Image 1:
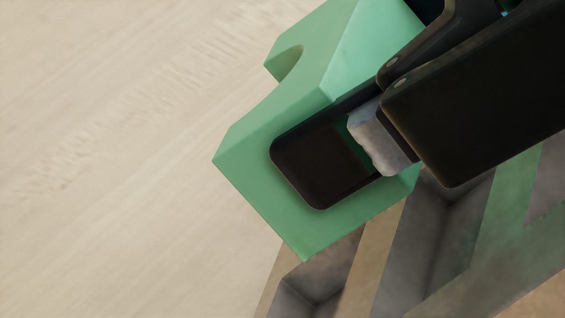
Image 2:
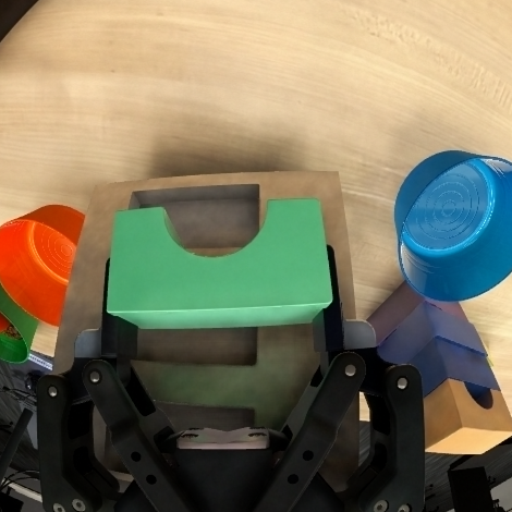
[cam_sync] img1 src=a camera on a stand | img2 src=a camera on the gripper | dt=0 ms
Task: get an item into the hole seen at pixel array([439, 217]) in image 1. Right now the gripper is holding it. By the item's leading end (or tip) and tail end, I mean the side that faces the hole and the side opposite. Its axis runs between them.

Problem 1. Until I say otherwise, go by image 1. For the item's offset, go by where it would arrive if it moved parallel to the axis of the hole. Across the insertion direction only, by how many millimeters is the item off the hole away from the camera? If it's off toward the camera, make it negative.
+27.7 mm

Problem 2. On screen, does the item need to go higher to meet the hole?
No

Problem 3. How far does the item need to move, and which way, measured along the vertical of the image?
2.1 mm toward the bottom

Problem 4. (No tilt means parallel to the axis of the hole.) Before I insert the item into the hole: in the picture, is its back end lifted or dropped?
Lifted

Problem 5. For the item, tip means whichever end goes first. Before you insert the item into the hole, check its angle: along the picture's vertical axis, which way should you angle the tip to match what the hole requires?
Up
